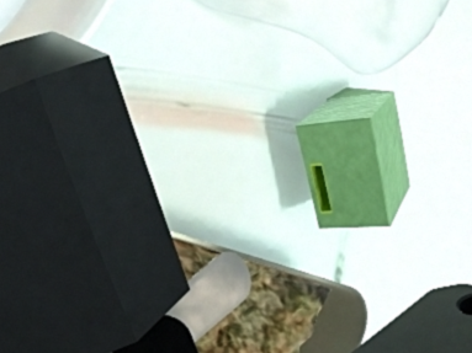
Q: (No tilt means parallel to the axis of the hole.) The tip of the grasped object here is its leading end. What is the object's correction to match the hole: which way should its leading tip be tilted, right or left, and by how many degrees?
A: Left, 7 degrees

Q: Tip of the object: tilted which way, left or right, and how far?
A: 7° to the right

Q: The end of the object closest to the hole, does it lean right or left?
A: It leans right.

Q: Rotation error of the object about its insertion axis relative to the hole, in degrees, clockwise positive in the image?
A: -19

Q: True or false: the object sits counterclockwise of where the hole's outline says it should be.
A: True.

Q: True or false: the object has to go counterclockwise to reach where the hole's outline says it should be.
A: False.

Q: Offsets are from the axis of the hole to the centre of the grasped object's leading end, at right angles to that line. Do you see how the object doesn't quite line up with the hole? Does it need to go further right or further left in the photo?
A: It needs to go further right.

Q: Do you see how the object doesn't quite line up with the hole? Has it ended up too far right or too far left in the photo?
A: It's ended up too far left.
